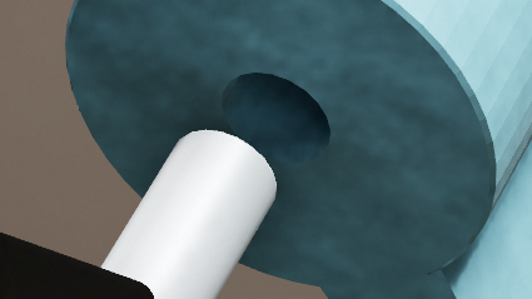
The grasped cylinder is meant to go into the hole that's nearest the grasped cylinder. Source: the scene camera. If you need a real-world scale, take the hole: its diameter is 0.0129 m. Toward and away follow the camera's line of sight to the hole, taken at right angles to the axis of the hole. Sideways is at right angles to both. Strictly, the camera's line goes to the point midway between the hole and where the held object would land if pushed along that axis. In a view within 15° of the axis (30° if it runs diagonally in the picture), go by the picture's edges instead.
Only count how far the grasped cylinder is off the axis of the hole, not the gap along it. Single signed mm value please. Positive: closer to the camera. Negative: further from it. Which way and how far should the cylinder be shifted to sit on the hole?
-3
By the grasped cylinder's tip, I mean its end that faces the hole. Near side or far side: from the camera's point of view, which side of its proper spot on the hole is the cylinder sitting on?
Near side
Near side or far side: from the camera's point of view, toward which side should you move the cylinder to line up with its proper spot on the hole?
Far side
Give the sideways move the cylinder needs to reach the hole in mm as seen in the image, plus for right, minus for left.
+2 mm
